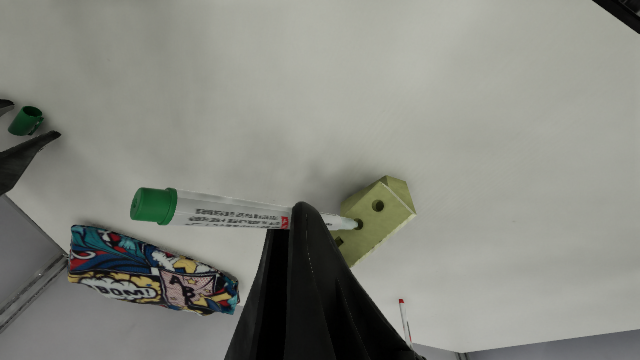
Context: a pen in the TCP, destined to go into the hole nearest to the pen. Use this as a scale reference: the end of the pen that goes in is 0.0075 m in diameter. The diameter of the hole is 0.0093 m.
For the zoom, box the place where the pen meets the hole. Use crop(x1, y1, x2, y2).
crop(310, 190, 410, 290)
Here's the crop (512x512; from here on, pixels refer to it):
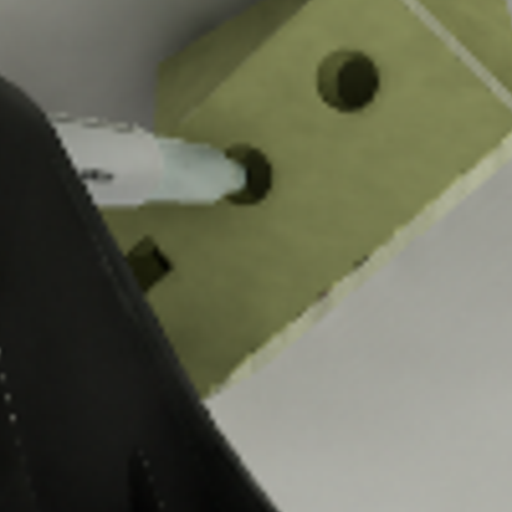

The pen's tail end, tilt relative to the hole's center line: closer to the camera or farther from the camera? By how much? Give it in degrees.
6° farther

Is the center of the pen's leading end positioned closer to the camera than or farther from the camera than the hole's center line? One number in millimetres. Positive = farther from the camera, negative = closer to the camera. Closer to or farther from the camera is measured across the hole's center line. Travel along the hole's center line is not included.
-0.4

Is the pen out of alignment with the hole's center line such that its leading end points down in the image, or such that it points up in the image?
down
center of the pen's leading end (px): (244, 177)
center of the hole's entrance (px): (243, 175)
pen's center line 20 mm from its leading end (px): (180, 171)
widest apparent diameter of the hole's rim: 62 px
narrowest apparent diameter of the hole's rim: 57 px
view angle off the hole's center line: 19°
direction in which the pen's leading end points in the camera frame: [0.59, 0.22, 0.78]
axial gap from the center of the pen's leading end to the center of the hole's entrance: 0.7 mm
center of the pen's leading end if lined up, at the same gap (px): (241, 175)
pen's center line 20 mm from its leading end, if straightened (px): (195, 181)
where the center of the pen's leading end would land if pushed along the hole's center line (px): (246, 177)
